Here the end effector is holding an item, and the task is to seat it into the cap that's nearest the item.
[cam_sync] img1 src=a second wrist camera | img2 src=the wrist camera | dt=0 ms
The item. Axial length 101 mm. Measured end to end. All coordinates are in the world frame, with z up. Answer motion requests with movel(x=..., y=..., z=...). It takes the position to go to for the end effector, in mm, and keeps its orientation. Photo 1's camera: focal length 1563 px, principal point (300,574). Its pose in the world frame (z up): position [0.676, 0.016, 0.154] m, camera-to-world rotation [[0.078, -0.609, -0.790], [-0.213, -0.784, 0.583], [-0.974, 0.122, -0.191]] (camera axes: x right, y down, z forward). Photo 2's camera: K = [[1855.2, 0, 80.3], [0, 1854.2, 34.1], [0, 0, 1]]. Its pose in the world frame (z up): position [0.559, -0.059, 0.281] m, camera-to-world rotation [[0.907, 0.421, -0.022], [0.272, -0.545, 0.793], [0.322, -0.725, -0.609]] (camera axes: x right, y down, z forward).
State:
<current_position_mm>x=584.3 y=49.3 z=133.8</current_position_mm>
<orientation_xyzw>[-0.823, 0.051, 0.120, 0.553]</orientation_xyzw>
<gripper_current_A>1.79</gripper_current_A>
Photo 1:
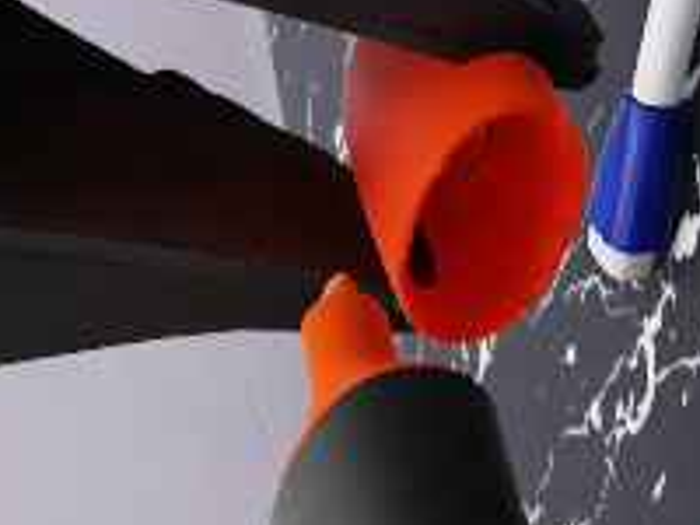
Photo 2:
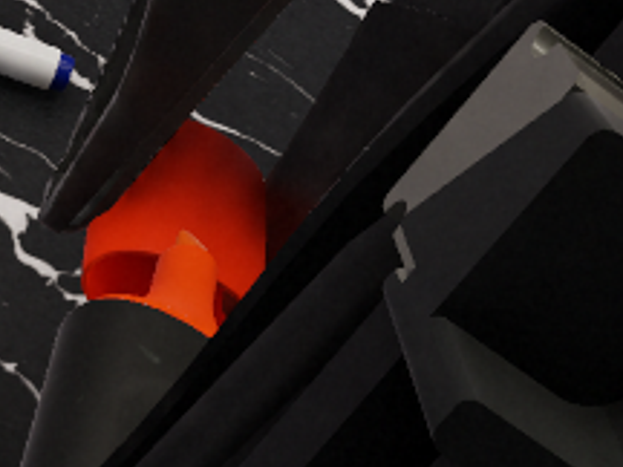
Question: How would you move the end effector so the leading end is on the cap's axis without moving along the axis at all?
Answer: movel(x=586.8, y=49.1, z=118.2)
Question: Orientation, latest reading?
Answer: [-0.823, 0.051, 0.120, 0.553]
